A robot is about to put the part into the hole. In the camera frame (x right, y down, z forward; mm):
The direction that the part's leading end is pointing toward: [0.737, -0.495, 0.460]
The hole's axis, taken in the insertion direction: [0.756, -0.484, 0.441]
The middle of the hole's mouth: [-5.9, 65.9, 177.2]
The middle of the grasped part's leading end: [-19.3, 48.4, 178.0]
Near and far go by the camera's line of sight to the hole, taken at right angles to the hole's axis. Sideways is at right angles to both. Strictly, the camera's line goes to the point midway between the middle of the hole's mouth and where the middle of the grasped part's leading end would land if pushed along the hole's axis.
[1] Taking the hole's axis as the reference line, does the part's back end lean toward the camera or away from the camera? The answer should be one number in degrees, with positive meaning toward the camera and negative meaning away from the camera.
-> 1
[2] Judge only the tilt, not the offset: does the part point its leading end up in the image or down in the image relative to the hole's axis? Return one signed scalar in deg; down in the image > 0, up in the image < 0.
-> -1
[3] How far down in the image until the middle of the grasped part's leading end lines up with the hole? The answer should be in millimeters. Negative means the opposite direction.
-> 21.7
